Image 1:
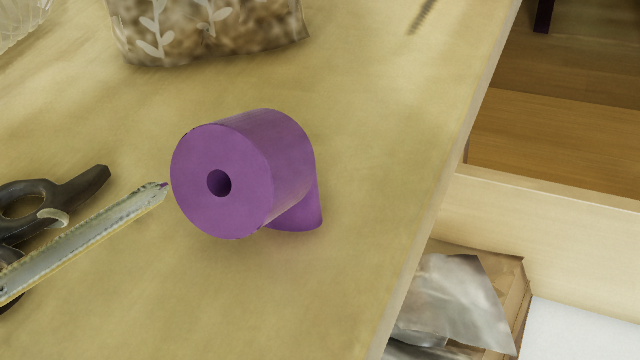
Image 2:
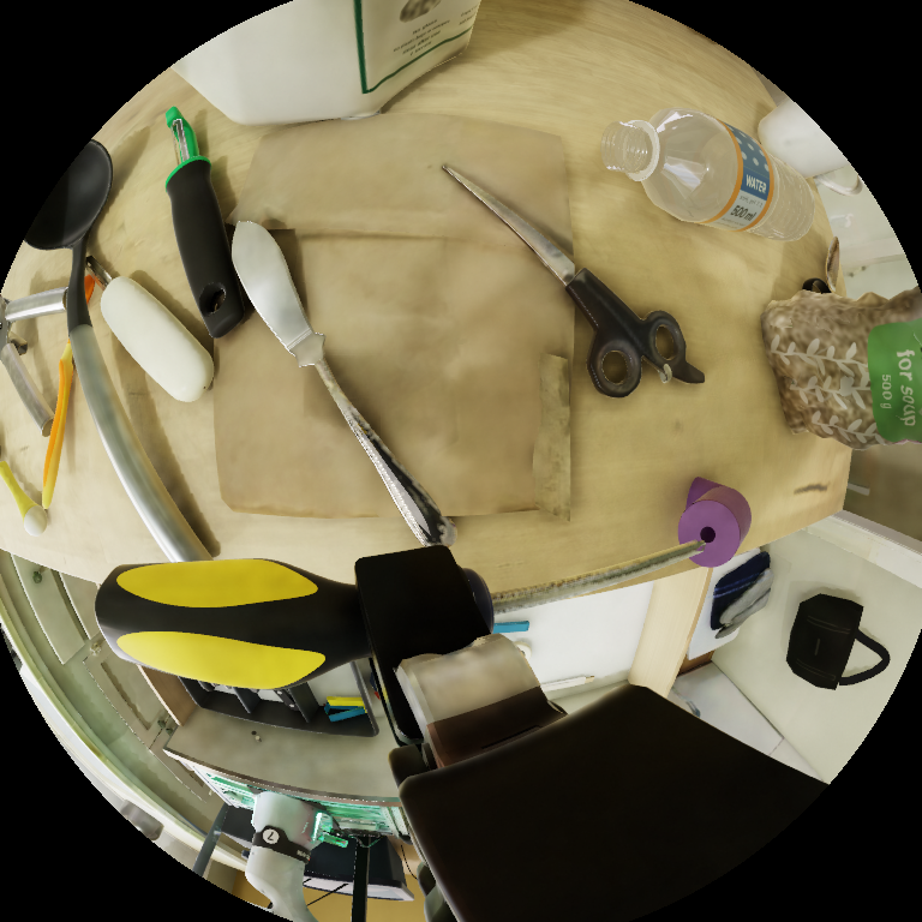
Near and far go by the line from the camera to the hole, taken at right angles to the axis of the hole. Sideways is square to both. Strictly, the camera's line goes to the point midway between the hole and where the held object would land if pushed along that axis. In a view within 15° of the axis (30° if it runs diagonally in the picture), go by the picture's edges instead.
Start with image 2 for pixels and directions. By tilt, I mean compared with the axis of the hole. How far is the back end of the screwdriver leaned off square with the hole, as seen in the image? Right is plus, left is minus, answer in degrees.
-13°
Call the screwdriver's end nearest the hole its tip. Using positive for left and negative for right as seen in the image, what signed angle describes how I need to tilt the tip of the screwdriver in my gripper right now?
13°
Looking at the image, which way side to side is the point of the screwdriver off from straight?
Right
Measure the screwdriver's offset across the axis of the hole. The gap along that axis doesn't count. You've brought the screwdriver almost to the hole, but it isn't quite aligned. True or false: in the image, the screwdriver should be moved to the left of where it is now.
True
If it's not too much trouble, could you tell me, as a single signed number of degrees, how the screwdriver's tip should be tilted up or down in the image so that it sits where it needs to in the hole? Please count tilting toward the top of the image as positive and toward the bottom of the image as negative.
+5°
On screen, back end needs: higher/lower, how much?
Lower, 5°
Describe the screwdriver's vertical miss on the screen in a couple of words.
Too far up
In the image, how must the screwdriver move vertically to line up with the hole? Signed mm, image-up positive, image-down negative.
-4.0 mm
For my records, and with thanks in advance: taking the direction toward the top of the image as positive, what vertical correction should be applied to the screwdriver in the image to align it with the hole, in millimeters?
-4.0 mm
